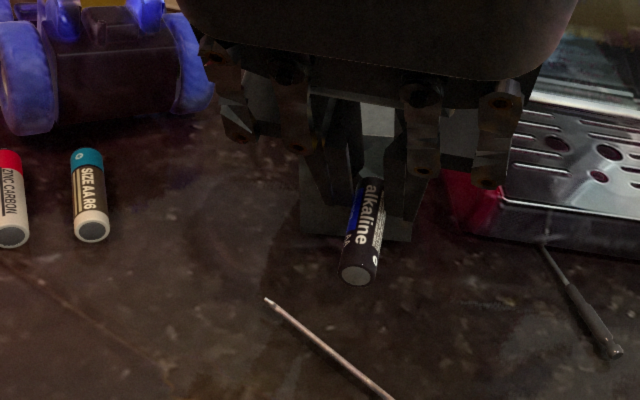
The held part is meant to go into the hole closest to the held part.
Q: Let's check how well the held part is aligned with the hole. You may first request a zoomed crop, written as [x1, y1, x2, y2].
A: [270, 110, 450, 290]
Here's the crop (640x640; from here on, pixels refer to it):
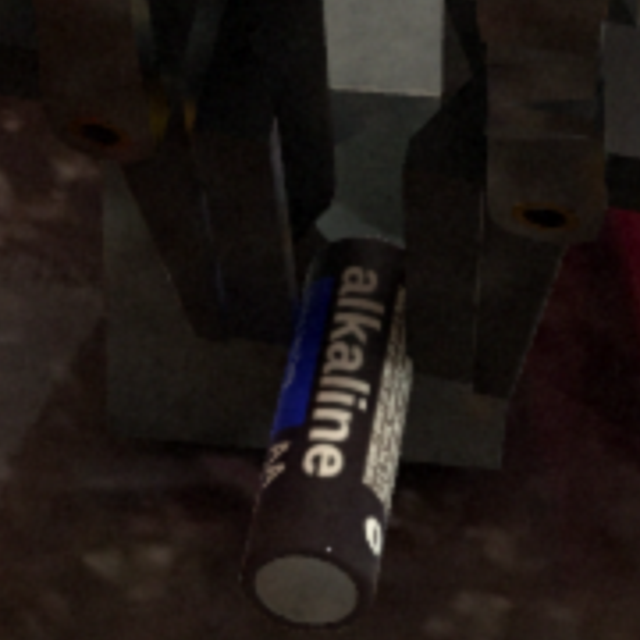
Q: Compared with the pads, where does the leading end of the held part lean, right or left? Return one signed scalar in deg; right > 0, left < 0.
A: -4
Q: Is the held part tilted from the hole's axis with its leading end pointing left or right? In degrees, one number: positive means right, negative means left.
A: 3
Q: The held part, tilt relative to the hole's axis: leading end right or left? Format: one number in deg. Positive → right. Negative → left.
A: 3
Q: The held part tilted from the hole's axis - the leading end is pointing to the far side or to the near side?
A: Near side
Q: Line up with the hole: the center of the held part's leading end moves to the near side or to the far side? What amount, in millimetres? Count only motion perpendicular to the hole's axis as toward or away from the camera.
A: Near side, 3.4 mm
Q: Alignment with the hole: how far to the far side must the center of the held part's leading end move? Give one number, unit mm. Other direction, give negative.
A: -3.4
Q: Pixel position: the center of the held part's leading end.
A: [368, 271]
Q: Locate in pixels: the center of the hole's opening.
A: [388, 198]
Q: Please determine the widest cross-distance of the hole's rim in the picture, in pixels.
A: 163 px
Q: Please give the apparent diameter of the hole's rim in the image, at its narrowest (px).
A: 131 px
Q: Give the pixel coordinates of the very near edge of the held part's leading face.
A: [373, 228]
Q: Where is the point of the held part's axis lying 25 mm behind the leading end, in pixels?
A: [339, 420]
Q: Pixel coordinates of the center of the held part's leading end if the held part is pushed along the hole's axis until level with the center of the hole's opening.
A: [374, 220]
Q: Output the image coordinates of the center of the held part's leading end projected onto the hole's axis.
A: [382, 249]
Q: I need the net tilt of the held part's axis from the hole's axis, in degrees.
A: 6 degrees
